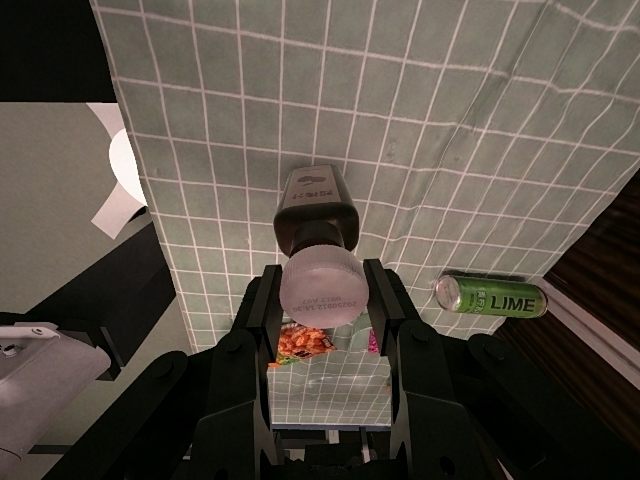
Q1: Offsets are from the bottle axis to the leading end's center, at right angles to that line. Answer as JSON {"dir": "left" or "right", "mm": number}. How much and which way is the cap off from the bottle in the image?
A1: {"dir": "right", "mm": 2.4}
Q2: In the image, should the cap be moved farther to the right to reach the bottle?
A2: No
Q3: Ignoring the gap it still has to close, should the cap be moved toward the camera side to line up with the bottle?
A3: No
